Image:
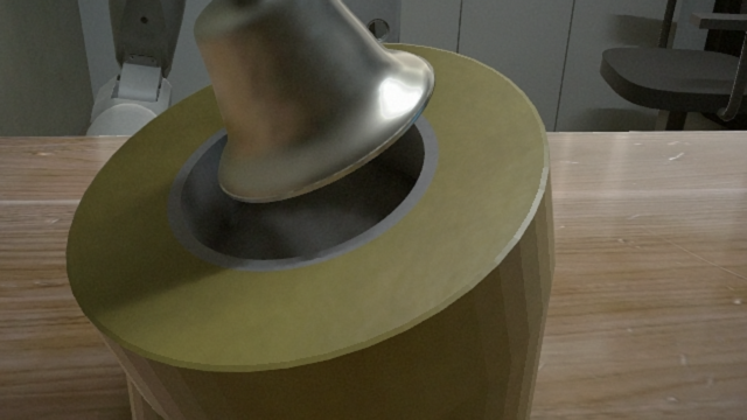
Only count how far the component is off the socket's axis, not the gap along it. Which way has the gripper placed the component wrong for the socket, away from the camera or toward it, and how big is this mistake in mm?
Away from the camera, 4.7 mm.
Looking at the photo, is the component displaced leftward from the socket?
No
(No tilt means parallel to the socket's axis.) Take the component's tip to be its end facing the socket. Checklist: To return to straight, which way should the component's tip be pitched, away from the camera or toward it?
The tip should be pitched 10° away from the camera.
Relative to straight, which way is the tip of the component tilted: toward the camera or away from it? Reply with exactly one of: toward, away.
toward
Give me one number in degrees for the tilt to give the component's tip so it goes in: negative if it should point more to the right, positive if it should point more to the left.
+11°
